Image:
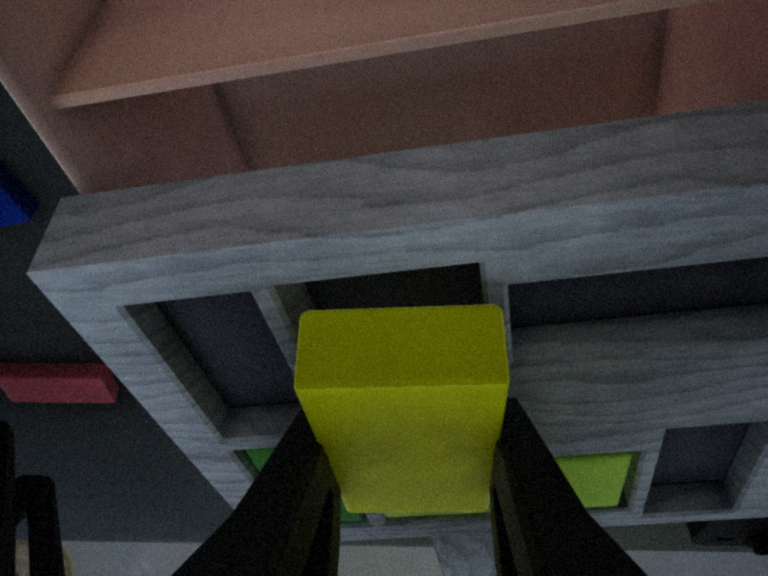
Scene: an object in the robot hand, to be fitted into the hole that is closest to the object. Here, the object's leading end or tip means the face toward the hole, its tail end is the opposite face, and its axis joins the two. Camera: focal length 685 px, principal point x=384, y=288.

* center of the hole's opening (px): x=405, y=385
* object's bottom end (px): x=409, y=392
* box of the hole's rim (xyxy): [268, 263, 502, 465]
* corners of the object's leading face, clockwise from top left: x=298, y=307, x=502, y=300, x=484, y=450, x=348, y=452
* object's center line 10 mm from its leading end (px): x=410, y=446
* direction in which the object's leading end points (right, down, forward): [0.01, -0.83, 0.55]
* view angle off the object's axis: 65°
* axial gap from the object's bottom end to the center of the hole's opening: 3 mm
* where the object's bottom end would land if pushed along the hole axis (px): x=409, y=376

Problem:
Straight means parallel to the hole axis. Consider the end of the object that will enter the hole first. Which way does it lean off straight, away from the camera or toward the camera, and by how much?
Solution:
Toward the camera, 6°

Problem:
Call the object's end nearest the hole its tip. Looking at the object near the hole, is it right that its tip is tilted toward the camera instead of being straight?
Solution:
Yes

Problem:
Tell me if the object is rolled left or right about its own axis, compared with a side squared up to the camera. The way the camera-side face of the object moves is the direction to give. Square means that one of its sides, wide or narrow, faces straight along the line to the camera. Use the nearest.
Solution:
left

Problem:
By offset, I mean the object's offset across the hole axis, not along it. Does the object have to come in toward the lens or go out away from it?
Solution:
out

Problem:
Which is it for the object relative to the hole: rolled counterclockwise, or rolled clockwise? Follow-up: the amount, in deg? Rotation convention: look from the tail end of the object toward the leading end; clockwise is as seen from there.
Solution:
clockwise, 6°

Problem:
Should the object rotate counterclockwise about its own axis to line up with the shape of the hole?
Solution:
yes
